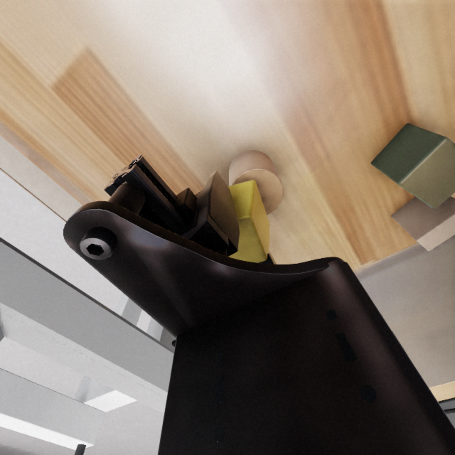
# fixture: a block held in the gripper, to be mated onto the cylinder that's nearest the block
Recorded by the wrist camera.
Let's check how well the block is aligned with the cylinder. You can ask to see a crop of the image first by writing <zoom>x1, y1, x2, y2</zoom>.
<zoom>190, 110, 340, 260</zoom>
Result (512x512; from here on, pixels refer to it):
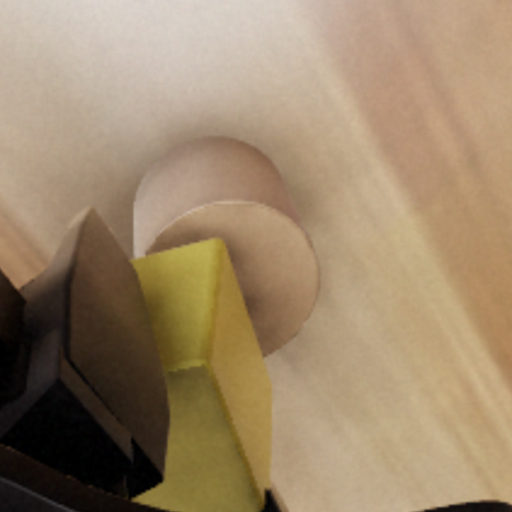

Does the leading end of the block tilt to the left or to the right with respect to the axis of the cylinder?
right

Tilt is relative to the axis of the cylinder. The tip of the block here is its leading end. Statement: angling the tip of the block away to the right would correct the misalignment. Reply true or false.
false

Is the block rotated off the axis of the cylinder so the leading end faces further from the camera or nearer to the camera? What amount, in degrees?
4.3° nearer

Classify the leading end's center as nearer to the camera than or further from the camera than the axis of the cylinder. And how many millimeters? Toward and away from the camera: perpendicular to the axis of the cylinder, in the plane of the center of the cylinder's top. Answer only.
2.7 mm further

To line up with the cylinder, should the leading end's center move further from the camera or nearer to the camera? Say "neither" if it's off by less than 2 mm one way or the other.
nearer

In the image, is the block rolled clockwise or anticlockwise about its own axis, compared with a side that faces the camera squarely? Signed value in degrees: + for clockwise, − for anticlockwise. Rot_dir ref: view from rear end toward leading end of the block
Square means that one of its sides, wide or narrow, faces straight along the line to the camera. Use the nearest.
-28.9

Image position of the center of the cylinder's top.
[228, 290]

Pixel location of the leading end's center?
[154, 336]

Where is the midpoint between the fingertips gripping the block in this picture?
[124, 381]

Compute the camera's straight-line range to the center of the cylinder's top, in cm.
13.1 cm

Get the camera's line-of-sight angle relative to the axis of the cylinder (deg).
28.0

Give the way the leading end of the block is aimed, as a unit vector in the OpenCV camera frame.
[0.14, -0.64, 0.75]

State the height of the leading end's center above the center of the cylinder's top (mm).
5.8

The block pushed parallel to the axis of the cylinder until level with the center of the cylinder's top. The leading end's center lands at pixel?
[153, 317]
